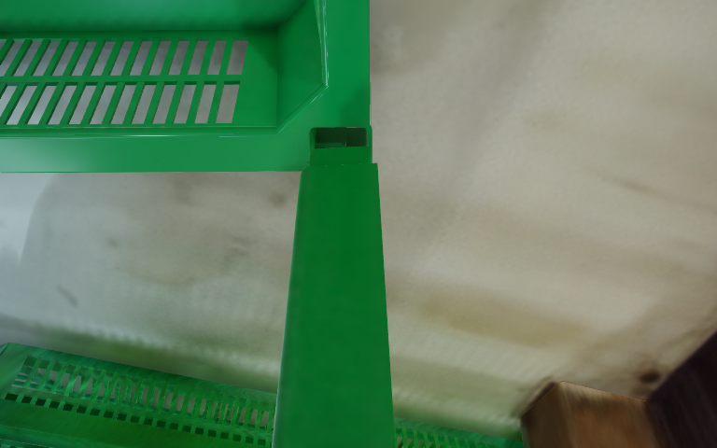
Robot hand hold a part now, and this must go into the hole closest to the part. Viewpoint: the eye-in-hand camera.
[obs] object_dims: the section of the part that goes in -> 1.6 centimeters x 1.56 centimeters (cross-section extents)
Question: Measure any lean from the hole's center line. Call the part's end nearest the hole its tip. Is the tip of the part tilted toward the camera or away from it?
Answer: away

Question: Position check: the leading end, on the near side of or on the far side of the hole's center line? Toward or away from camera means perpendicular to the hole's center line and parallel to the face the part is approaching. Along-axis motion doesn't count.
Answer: near side

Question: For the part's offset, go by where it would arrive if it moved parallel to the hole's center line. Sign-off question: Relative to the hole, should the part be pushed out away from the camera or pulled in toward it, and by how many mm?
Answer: Out away from the camera, 5 mm

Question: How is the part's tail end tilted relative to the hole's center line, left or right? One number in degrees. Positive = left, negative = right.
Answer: -1

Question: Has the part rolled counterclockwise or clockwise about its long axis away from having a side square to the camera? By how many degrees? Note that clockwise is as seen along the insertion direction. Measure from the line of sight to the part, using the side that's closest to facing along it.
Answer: counterclockwise, 5 degrees

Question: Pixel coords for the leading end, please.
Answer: (341, 172)

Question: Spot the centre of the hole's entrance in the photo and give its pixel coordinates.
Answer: (339, 151)

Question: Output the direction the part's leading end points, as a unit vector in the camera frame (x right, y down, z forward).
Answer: [-0.01, -0.61, 0.80]

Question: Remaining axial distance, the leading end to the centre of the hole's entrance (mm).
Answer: 16 mm

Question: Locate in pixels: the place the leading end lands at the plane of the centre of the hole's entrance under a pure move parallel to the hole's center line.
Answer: (343, 138)

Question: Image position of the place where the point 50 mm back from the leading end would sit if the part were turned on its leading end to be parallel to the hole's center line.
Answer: (334, 314)
